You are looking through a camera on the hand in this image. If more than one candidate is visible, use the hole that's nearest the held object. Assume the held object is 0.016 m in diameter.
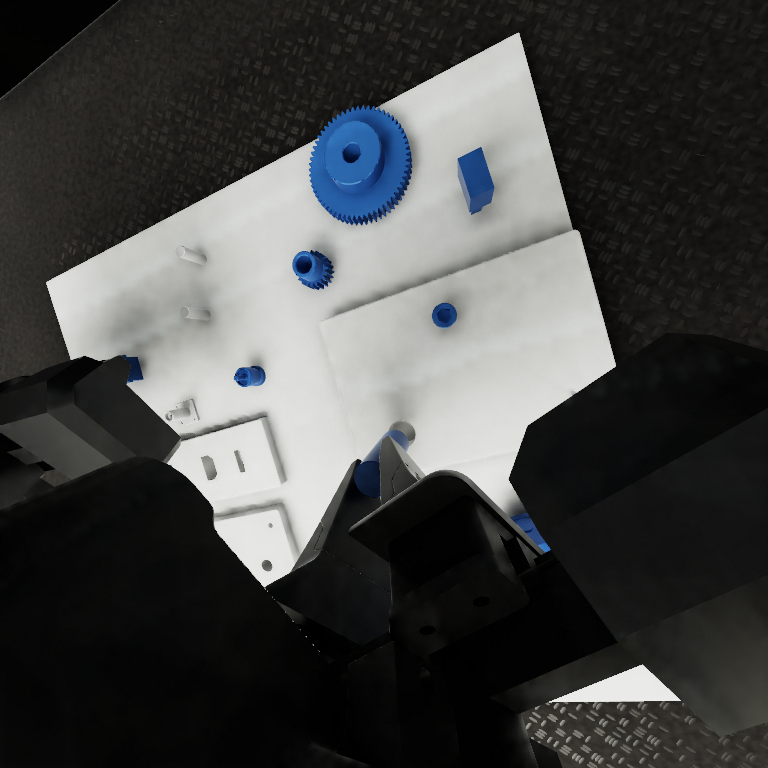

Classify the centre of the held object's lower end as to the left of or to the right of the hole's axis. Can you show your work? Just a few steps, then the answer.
Leading end at x=395, y=443, hole at x=401, y=434
Gap along the axis ≈ 13.8 mm
Pushed straight in, it lands at x=399, y=437
Its miss has a component of 2.0 px left
Scale that way ≈ 1.63 px/mm
Offset = 2.0 / 1.63 = 1.2 mm
Answer: left
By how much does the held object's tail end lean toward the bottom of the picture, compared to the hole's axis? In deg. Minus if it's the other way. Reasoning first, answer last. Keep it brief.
Leading end at x=395, y=443
30 mm back along its center line: x=382, y=462
If it were straight, that would be at x=382, y=461
The difference has a component of 1.6 px toward the bottom of the picture
At about 2.06 px/mm, that's 1.6 / 2.06 = 0.8 mm
Its tail end leans asin(0.8 / 30) = 2° that way, so its leading end points toward the top of the picture
Answer: 2
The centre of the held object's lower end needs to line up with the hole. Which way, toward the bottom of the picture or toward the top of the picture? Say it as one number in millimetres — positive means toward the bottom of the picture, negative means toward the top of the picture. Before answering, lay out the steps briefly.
Leading end at x=395, y=443, hole at x=401, y=434
Gap along the axis ≈ 13.8 mm
Pushed straight in, it lands at x=399, y=437
Its miss has a component of 3.0 px toward the bottom of the picture
Scale that way ≈ 1.61 px/mm
Offset = 3.0 / 1.61 = 1.9 mm
Answer: -1.9
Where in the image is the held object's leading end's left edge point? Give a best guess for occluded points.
x=381, y=442
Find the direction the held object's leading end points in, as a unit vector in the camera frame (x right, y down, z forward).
[0.23, -0.12, 0.97]
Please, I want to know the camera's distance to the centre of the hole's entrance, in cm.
19.2 cm
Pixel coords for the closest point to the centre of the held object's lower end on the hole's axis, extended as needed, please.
x=397, y=440
